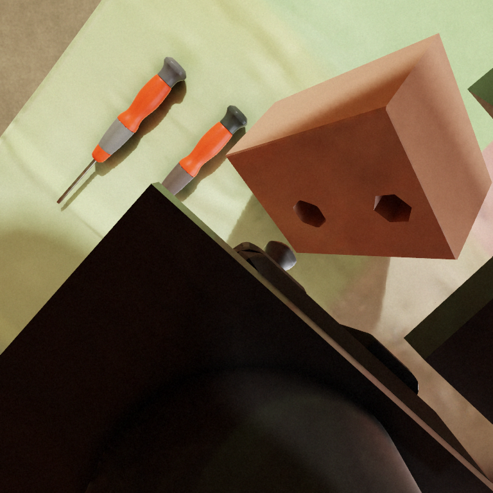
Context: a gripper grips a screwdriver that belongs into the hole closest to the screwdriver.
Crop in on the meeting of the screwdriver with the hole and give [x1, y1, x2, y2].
[250, 170, 370, 290]
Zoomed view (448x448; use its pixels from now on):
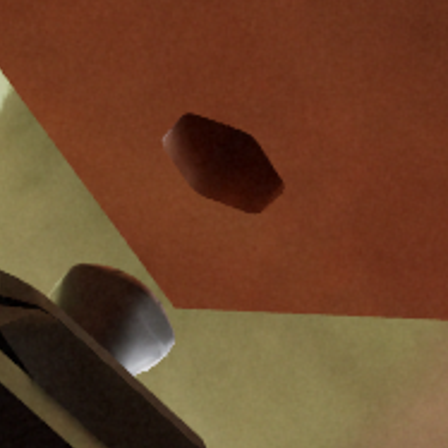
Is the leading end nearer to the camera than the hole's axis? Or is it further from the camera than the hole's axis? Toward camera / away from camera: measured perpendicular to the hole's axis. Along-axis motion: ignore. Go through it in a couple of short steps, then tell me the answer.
Leading end at (126, 296), hole at (222, 164)
Gap along the axis ≈ 28.1 mm
Pushed straight in, it lands at (234, 145)
Its miss has a component of 23.1 px nearer to the camera
Scale that way ≈ 4.2 px/mm
Offset = 23.1 / 4.2 = 5.5 mm
Answer: nearer
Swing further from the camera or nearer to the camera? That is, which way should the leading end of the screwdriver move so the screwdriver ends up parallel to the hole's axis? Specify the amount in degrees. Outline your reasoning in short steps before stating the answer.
If it were straight, the screwdriver would be seen about 63° from end-on
It's seen about 62° from end-on
Its back end leans 63 - 62 = 1° nearer to the camera, so its leading end points further from the camera
Answer: nearer, 1 deg
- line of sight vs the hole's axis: 56 deg
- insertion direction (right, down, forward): [0.56, -0.72, 0.41]
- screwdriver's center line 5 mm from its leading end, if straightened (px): (105, 325)
